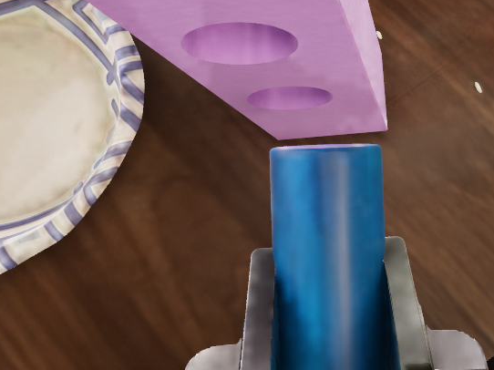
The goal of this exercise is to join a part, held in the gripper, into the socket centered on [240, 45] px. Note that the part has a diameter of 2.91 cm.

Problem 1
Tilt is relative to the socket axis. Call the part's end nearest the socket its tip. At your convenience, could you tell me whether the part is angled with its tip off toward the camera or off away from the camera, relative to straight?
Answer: Toward

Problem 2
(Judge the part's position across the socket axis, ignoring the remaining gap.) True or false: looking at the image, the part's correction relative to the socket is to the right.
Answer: False

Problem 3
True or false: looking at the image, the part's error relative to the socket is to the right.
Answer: True

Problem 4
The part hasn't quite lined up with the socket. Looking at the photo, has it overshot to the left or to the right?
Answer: It has overshot to the right.
